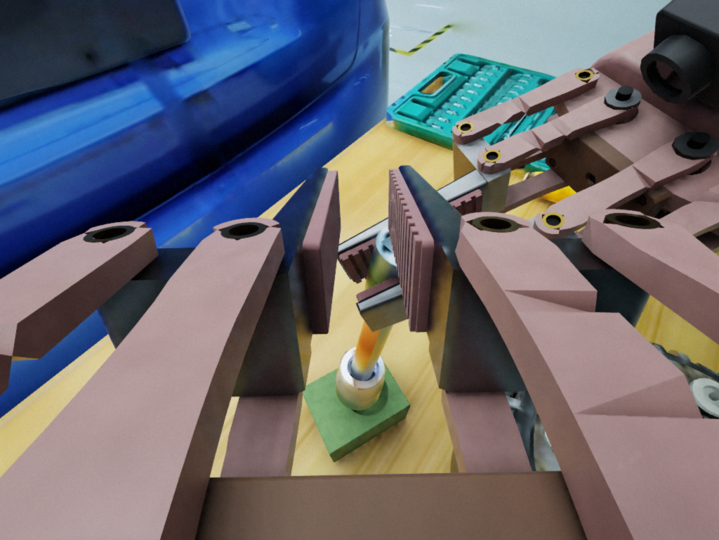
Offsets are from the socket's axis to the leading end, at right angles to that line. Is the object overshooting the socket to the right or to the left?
left
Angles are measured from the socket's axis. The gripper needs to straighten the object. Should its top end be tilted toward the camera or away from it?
toward
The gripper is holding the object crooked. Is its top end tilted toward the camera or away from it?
away
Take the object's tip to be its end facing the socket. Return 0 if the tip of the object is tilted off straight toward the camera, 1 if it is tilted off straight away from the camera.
0
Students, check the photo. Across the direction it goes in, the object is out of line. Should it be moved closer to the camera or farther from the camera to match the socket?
Farther
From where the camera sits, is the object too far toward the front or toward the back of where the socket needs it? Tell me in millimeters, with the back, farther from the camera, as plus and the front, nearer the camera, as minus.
-2 mm
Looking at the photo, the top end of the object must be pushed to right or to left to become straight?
left
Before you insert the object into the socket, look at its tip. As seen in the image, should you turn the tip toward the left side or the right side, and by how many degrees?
The right side, 5.6 degrees
